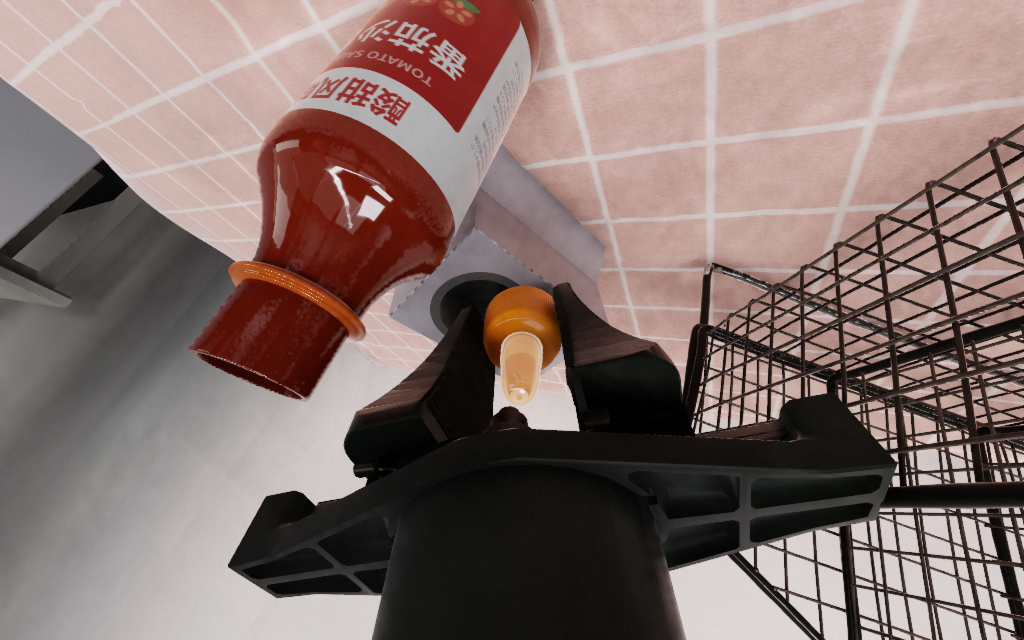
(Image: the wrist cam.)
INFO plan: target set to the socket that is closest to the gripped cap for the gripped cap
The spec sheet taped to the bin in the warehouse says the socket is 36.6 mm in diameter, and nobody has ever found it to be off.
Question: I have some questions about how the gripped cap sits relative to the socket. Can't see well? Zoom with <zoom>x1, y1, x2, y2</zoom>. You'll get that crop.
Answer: <zoom>350, 200, 640, 490</zoom>
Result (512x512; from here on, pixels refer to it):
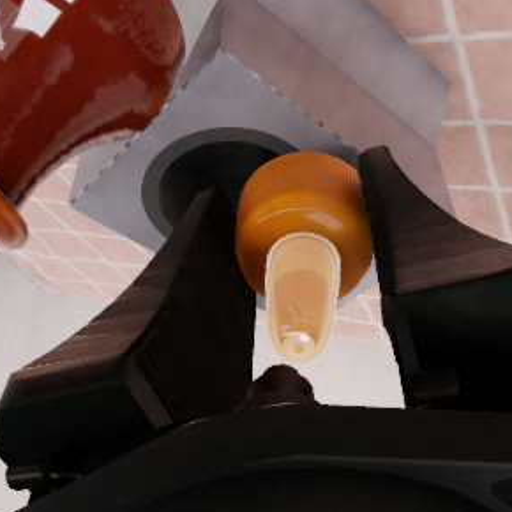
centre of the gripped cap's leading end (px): [306, 212]
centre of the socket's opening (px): [231, 198]
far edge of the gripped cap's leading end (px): [305, 267]
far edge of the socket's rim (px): [236, 248]
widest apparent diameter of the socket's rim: 147 px
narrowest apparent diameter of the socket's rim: 107 px
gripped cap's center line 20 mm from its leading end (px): [305, 258]
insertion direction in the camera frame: [-0.04, -0.69, 0.72]
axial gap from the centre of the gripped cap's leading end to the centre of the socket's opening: 9.1 mm
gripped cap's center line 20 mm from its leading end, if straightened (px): [312, 275]
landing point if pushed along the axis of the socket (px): [303, 186]
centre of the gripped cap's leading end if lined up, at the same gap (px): [231, 224]
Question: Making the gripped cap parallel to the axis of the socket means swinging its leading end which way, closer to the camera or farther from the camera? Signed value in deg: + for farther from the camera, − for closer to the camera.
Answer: -14
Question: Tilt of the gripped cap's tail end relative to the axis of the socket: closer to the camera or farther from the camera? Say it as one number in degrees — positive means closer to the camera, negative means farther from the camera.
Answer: 14
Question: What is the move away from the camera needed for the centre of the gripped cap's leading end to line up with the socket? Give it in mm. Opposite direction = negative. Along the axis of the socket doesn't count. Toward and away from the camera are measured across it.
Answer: 3.2
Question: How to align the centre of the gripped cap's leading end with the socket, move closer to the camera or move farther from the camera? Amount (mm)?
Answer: 3.2 mm farther
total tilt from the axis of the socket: 15 degrees
